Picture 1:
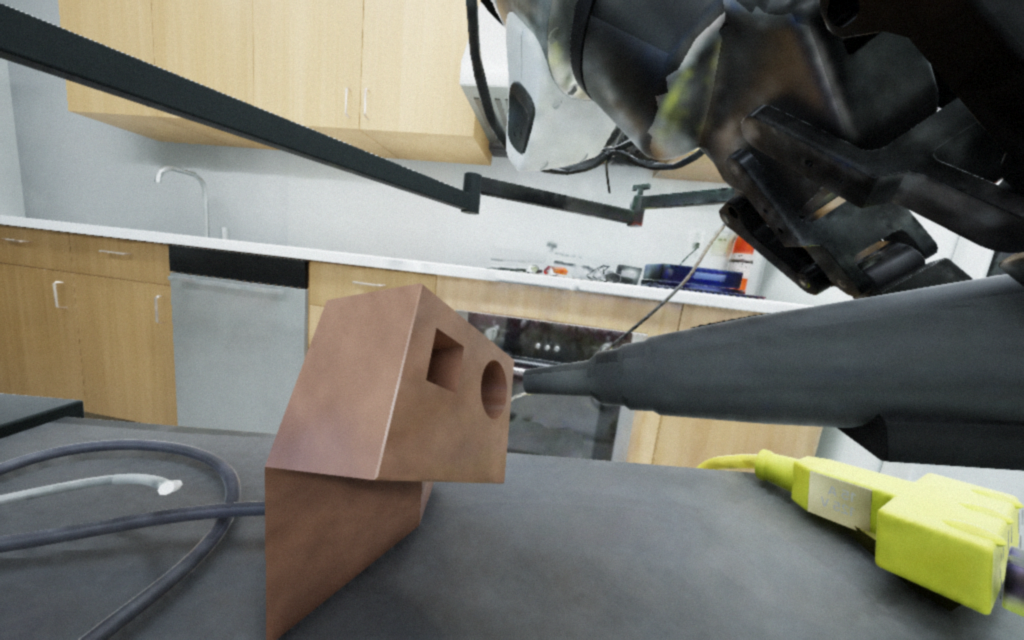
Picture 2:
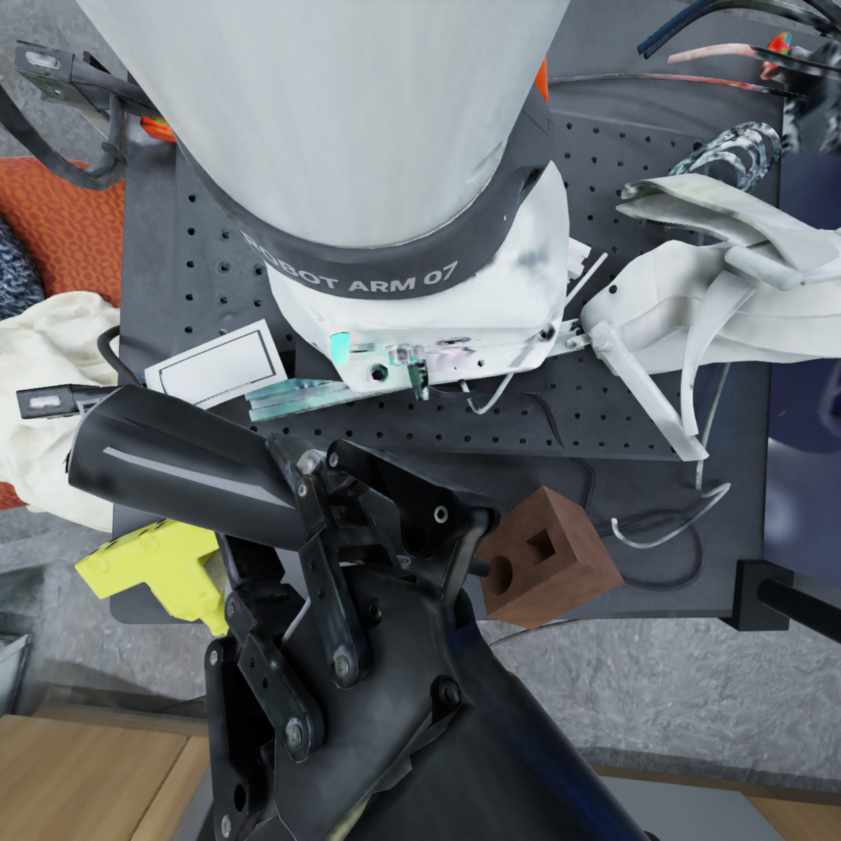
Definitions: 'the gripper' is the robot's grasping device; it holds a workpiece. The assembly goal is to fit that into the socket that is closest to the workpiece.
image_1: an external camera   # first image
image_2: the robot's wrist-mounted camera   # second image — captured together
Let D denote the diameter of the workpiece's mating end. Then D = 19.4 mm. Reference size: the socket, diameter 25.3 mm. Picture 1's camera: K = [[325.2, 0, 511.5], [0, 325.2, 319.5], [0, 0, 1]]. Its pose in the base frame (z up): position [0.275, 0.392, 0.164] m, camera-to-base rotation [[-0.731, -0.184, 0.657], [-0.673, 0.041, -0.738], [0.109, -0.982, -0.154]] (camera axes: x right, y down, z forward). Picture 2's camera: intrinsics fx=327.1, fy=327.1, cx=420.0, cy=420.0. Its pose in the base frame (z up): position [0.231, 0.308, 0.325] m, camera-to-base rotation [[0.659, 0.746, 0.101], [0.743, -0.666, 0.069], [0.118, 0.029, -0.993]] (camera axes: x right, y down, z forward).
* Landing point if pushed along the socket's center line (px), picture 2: (502, 576)
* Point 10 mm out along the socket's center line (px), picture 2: (488, 570)
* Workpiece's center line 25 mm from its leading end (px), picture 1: (587, 378)
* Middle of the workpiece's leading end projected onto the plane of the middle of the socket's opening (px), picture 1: (492, 382)
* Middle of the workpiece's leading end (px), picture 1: (527, 381)
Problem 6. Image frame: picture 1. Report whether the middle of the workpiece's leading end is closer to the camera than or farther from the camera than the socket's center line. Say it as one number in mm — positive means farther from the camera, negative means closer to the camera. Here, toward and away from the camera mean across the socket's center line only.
-1.9
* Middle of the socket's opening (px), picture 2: (498, 574)
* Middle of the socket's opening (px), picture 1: (494, 389)
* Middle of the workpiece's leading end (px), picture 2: (484, 569)
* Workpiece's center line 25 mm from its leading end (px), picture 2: (455, 559)
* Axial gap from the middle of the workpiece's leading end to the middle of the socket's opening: 16.0 mm
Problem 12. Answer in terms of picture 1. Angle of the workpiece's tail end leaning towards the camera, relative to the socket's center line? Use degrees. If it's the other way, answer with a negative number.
-1
